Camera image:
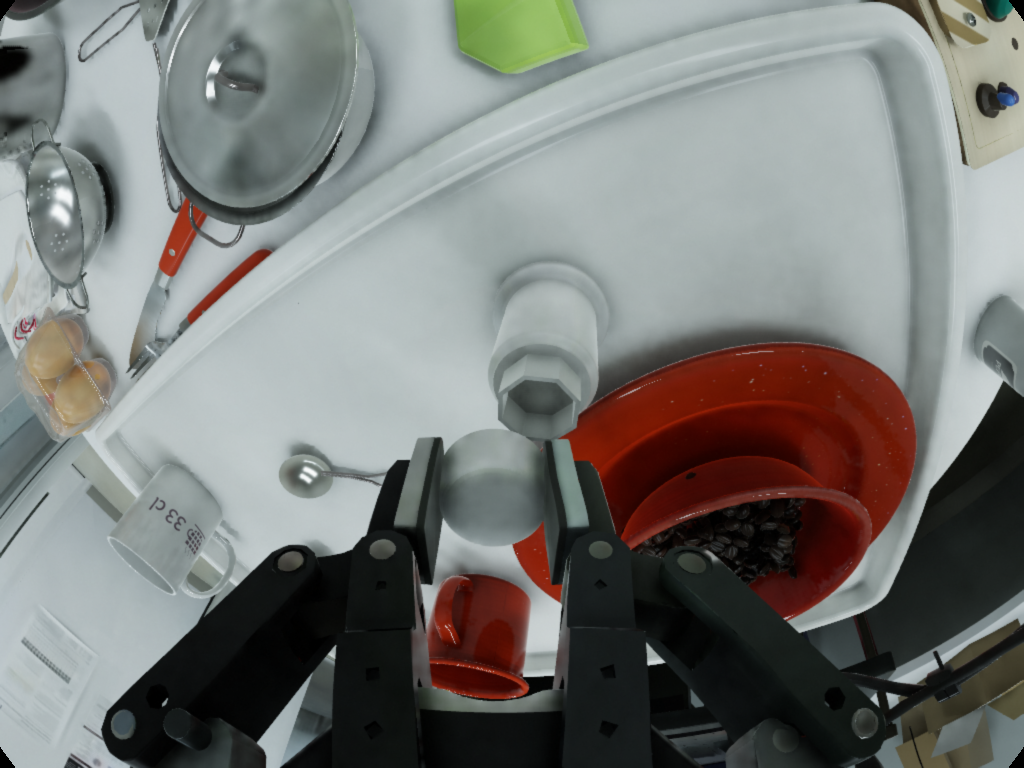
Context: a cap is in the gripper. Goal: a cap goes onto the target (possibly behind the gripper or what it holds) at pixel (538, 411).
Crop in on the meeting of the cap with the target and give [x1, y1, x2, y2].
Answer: [370, 350, 620, 600]
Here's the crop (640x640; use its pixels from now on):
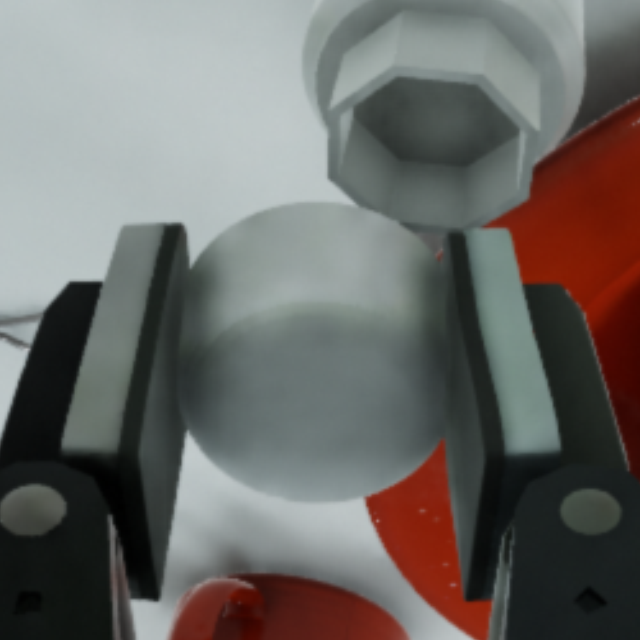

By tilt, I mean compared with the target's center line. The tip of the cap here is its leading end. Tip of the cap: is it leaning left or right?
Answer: Left.

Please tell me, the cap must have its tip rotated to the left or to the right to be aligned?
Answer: To the right.

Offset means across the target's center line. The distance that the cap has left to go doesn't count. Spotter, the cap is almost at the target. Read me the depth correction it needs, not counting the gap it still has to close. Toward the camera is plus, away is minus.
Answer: +14.0 mm

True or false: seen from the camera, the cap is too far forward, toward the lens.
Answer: False

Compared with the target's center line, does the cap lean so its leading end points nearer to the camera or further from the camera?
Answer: further

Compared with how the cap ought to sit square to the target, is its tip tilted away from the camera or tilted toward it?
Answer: Away from the camera

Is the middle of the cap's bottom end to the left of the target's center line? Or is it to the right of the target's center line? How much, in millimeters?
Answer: left, 9.3 mm

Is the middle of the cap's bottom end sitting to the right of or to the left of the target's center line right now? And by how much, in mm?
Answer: left, 9.3 mm
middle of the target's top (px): [430, 156]
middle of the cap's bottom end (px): [317, 324]
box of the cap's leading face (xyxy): [178, 202, 456, 432]
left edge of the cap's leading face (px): [178, 307]
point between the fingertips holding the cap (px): [318, 285]
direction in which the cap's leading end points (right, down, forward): [-0.03, -0.36, 0.93]
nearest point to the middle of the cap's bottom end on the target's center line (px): [416, 253]
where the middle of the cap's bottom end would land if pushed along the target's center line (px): [339, 228]
